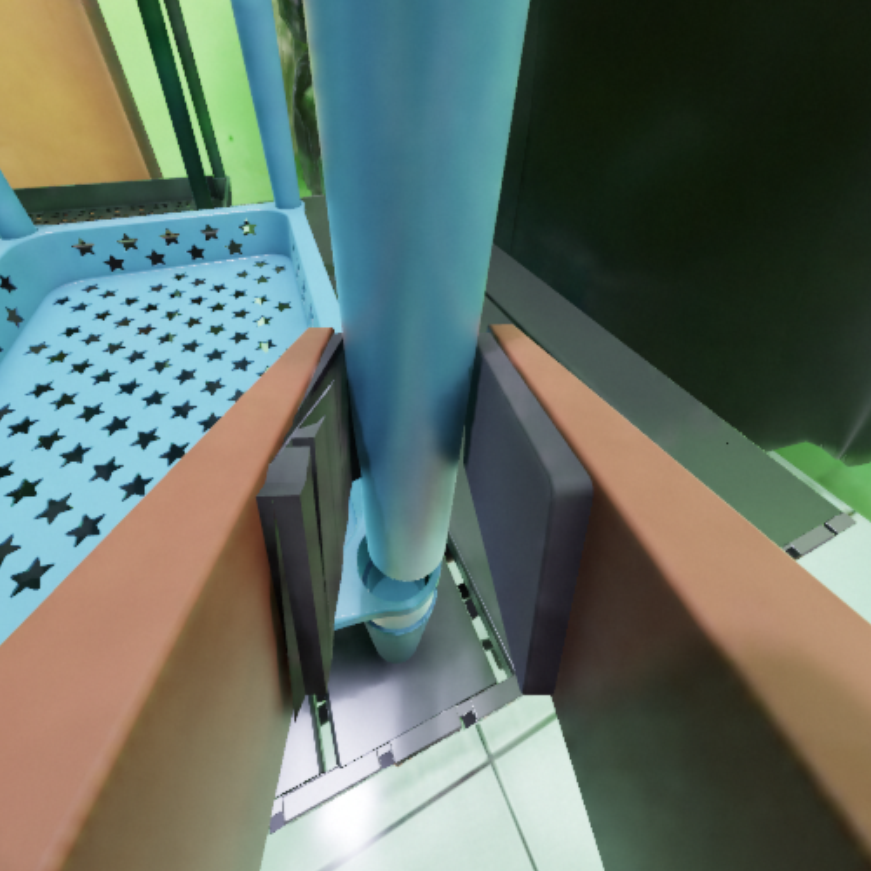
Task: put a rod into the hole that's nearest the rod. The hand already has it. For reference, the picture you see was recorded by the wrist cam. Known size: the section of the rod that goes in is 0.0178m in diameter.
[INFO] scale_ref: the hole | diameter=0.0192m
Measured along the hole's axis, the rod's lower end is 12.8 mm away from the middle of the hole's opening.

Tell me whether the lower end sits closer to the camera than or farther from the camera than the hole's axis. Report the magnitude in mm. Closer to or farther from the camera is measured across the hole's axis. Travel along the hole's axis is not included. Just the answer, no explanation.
1.9 mm closer
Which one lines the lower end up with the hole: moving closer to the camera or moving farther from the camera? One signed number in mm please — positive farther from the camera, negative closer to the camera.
1.9
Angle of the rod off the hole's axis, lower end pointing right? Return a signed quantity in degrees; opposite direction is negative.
0
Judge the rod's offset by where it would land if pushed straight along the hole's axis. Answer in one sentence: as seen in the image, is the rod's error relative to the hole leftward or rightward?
Its error is rightward.
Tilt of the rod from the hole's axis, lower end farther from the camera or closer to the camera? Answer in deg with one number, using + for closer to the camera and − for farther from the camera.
6
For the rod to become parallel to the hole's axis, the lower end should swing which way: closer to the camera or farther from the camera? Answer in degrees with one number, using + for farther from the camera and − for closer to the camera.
6
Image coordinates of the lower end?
(406, 542)
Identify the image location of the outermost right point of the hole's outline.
(434, 556)
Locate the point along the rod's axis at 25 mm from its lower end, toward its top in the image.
(407, 471)
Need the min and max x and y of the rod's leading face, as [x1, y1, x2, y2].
[367, 507, 445, 584]
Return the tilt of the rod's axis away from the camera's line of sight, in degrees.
29
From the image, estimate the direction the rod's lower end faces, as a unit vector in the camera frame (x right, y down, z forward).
[-0.01, 0.83, 0.56]
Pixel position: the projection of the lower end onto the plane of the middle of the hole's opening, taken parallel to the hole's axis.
(405, 565)
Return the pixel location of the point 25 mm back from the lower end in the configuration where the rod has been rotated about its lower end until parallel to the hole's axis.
(408, 483)
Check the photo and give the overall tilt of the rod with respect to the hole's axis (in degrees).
6
